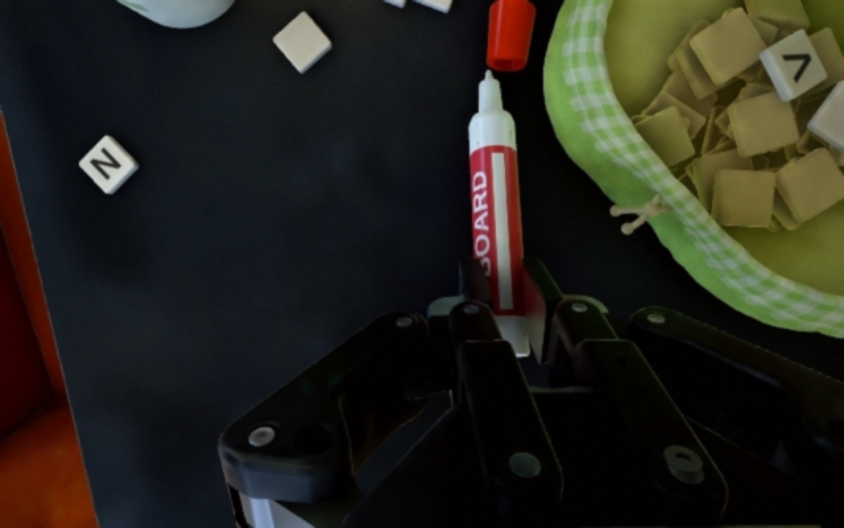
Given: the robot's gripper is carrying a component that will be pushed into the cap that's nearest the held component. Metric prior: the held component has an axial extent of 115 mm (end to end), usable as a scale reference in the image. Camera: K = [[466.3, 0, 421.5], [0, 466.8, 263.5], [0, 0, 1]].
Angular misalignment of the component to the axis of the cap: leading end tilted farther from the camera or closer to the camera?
Farther
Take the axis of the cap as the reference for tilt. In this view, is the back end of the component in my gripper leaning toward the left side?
No
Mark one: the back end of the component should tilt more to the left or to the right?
left
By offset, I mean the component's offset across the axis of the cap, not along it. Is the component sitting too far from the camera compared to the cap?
No
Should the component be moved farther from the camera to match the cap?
Yes
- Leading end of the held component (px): (488, 71)
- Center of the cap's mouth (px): (506, 64)
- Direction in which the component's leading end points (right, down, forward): [-0.01, -0.97, 0.24]
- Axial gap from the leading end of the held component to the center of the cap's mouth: 5 mm
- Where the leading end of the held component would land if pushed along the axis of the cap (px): (489, 59)
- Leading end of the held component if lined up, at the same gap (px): (505, 75)
